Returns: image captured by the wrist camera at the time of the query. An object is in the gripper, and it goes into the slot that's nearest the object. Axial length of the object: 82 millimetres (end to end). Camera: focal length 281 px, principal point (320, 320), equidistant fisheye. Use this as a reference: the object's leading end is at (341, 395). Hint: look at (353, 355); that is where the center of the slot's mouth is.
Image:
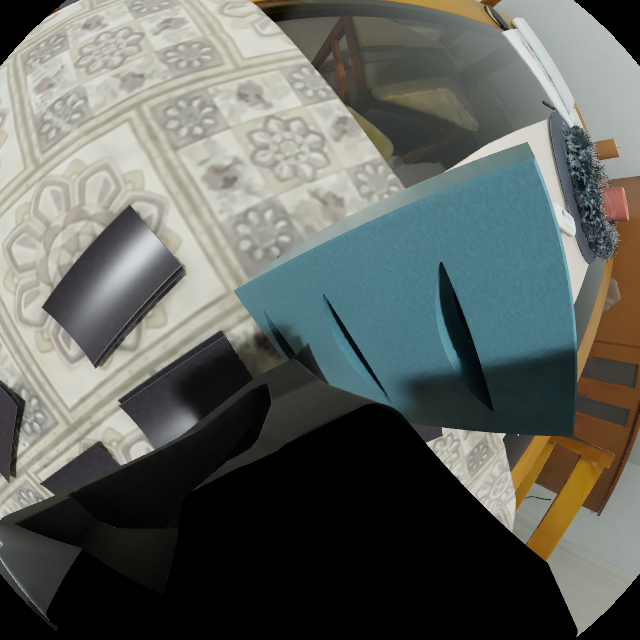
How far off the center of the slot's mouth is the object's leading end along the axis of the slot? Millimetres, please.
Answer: 13.2 mm
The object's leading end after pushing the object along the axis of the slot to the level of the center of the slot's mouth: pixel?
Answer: (360, 370)
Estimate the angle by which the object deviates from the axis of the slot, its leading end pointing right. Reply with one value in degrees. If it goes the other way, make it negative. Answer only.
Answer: 4
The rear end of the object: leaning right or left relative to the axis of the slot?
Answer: Left
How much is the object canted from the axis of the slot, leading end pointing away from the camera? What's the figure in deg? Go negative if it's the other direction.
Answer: -6
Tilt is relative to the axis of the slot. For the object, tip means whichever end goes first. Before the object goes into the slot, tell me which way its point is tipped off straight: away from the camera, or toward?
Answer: Toward
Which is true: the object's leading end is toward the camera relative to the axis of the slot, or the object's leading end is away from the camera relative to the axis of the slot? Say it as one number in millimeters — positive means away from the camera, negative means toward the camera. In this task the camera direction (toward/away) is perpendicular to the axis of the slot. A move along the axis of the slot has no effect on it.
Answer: 5.8
